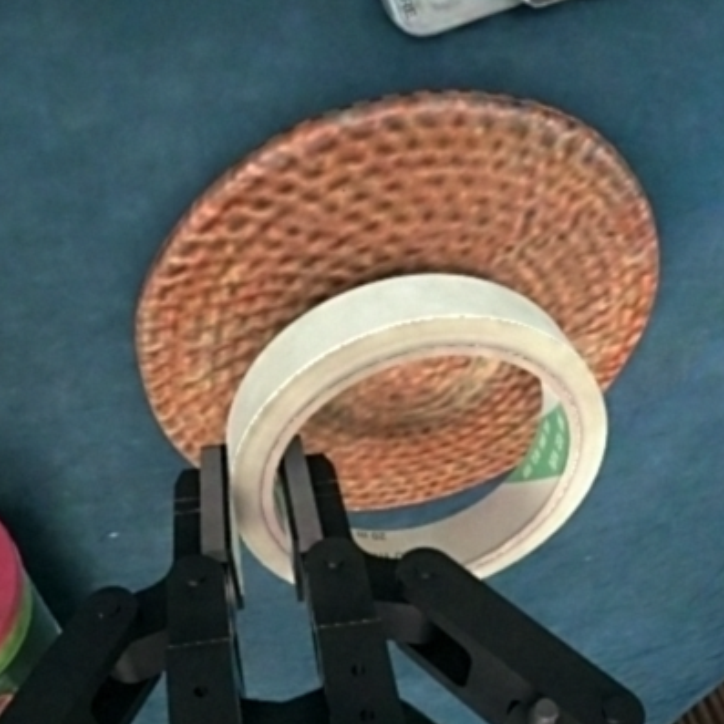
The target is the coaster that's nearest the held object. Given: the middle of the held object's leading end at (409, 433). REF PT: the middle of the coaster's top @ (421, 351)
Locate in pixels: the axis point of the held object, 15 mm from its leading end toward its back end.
(423, 470)
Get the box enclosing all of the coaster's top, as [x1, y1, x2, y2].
[144, 96, 658, 512]
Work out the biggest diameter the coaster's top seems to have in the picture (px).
537 px
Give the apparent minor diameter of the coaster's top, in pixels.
388 px
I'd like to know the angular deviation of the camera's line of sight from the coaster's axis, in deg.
47 degrees
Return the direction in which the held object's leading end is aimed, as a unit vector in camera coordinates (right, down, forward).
[-0.19, -0.65, 0.73]
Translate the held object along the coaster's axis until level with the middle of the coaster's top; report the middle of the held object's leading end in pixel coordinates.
(385, 367)
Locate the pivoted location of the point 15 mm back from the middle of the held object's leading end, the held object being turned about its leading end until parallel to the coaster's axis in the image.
(425, 476)
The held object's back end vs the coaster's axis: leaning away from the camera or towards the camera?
Towards
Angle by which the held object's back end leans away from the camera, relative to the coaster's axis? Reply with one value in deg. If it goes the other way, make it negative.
-10
